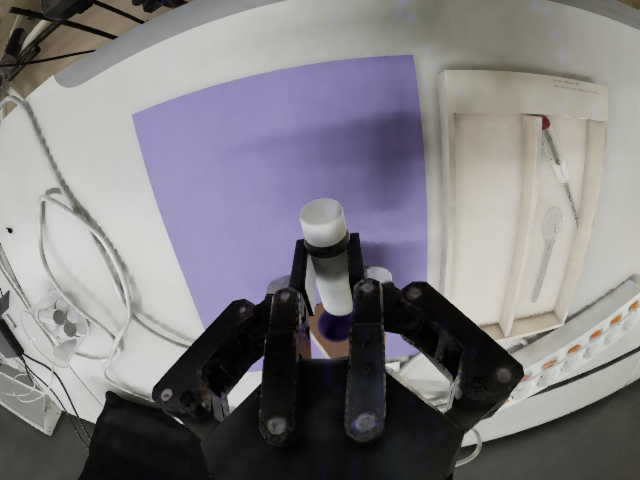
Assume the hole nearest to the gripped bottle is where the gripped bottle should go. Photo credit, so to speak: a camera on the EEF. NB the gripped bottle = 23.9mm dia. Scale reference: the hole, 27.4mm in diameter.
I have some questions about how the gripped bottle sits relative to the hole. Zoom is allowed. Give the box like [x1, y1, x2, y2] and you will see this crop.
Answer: [260, 210, 430, 380]
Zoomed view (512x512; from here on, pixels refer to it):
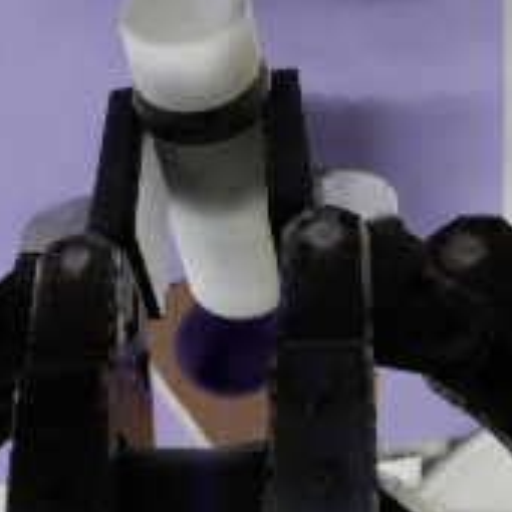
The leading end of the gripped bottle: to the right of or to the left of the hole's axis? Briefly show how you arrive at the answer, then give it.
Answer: Leading end at (244, 277), hole at (234, 341)
Gap along the axis ≈ 30.6 mm
Pushed straight in, it lands at (258, 333)
Its miss has a component of 24.7 px to the right
Scale that way ≈ 4.03 px/mm
Offset = 24.7 / 4.03 = 6.1 mm
Answer: Right
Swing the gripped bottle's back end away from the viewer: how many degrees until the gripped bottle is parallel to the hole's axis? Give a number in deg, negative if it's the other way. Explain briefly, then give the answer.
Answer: If it were straight, the gripped bottle would be seen about 28° from end-on
It's seen about 34° from end-on
Its back end leans 34 - 28 = 6° away from the viewer, so its leading end points toward the viewer
Answer: -6
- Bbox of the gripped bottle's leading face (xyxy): [192, 235, 297, 323]
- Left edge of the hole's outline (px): (181, 355)
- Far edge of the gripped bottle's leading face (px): (232, 237)
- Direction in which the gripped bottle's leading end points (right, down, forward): [0.18, 0.70, 0.69]
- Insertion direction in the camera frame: [0.17, 0.63, 0.76]
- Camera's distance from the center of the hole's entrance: 22.7 cm
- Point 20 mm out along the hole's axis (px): (224, 307)
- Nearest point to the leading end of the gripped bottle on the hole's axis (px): (218, 286)
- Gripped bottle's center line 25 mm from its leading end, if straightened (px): (230, 219)
